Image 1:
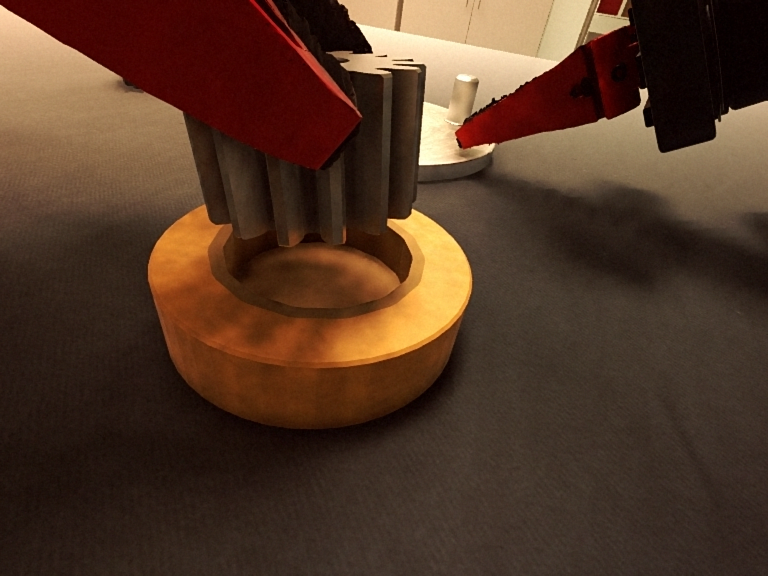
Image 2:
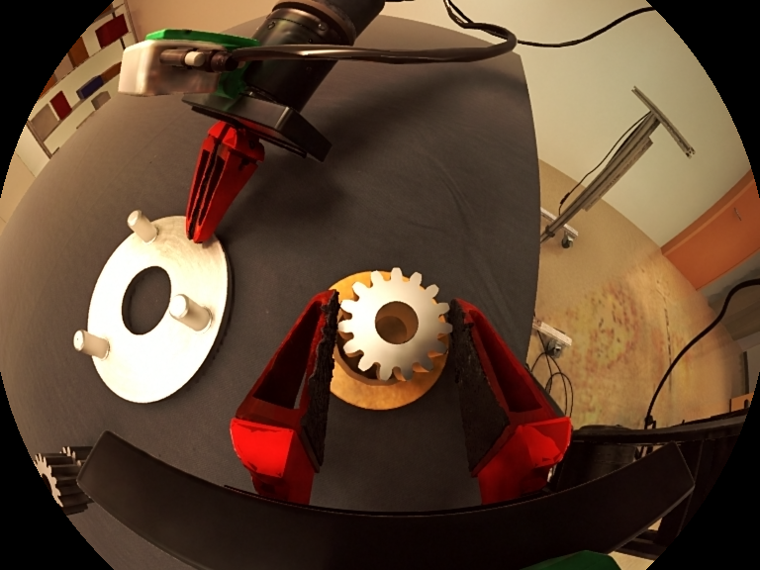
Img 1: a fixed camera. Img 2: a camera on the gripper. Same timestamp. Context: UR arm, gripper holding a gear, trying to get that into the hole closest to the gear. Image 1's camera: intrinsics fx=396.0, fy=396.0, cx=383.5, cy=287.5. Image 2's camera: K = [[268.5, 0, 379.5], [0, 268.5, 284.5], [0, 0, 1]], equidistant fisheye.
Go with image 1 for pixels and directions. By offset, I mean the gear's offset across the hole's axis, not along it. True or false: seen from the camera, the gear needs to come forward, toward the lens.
False
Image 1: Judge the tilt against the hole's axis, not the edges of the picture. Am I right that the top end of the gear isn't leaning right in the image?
Yes
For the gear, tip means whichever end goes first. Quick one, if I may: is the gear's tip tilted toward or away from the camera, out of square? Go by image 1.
Toward
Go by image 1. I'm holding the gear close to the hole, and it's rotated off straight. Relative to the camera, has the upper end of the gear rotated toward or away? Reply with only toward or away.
away
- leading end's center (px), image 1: (314, 198)
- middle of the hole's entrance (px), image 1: (321, 248)
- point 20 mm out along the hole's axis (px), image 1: (324, 166)
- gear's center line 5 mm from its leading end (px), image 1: (312, 175)
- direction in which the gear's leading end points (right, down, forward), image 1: [-0.03, 0.82, 0.57]
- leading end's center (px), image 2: (390, 332)
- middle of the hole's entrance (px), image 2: (379, 336)
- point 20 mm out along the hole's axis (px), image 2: (384, 325)
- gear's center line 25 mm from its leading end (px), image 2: (396, 322)
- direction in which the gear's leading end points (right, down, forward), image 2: [-0.06, 0.31, 0.95]
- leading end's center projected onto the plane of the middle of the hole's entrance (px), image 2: (386, 339)
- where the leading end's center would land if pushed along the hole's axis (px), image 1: (313, 254)
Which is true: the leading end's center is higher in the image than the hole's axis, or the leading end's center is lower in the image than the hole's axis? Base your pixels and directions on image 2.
lower
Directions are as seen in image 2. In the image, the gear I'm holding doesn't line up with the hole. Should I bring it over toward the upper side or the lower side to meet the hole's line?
upper
